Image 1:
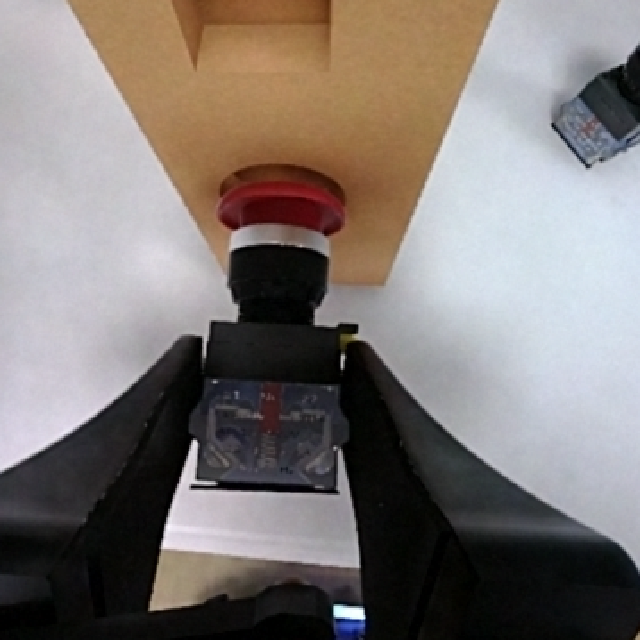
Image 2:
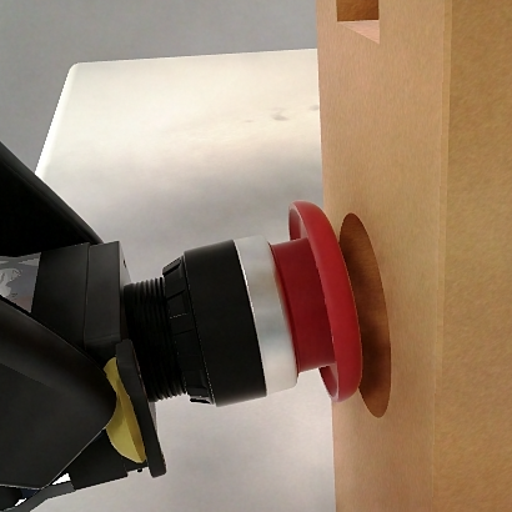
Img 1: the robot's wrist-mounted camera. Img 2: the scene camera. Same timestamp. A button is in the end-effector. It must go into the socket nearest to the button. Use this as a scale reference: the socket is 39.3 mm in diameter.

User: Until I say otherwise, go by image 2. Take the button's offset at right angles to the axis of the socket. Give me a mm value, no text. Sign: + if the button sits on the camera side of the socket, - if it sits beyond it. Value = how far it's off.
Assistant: 3.0

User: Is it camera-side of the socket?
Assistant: Yes.

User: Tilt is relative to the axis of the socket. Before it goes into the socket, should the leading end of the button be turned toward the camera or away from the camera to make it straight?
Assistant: away

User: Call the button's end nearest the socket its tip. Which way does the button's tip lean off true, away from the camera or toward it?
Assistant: Toward

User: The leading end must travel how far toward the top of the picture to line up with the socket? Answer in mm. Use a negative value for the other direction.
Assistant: -4.2

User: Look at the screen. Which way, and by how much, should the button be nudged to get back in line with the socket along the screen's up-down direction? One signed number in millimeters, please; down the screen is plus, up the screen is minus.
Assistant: +4.2 mm
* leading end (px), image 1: (282, 202)
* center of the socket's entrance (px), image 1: (282, 199)
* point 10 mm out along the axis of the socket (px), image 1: (280, 228)
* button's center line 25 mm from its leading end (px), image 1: (277, 284)
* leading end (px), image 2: (341, 294)
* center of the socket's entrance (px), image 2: (361, 314)
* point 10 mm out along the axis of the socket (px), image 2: (310, 321)
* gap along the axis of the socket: 3.9 mm
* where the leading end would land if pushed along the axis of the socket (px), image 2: (362, 292)
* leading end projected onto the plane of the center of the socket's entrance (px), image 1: (283, 190)
